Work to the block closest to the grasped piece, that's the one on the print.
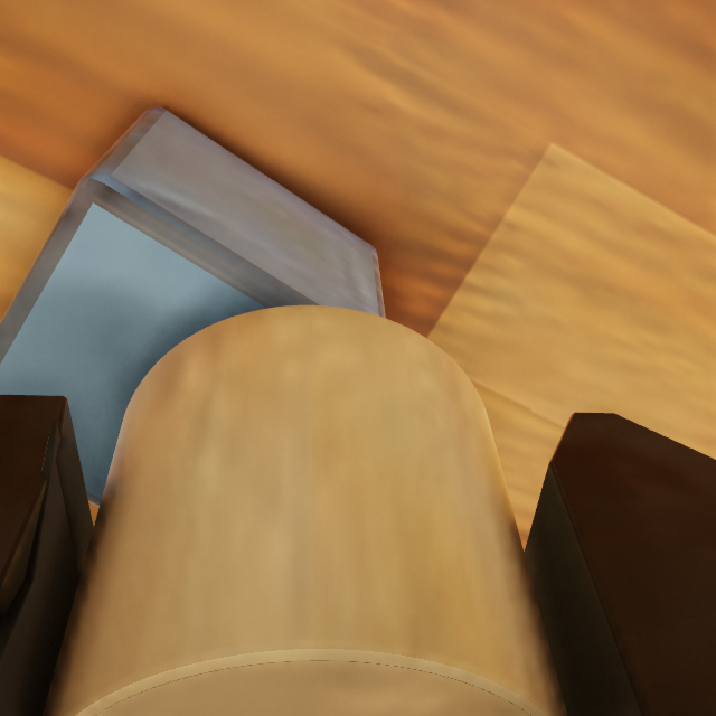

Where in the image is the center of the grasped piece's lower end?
(307, 454)
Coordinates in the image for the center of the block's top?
(164, 398)
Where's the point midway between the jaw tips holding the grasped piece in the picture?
(308, 507)
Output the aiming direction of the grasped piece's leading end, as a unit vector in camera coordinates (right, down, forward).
[-0.05, -0.59, 0.81]
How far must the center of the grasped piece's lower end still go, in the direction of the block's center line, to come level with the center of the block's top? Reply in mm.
8.2 mm
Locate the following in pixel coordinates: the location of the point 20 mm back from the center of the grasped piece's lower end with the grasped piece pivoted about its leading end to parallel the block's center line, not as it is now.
(298, 645)
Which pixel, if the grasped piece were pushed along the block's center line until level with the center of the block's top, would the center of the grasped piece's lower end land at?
(310, 402)
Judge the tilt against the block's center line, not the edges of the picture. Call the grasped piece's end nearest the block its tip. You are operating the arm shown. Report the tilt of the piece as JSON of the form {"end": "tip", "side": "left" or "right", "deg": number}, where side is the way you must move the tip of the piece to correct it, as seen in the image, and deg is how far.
{"end": "tip", "side": "right", "deg": 3}
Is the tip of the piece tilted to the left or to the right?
The tip is tilted to the left.
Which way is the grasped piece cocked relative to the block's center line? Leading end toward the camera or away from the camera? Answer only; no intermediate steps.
toward
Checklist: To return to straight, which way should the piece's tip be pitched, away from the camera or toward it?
The tip should be pitched 8° away from the camera.
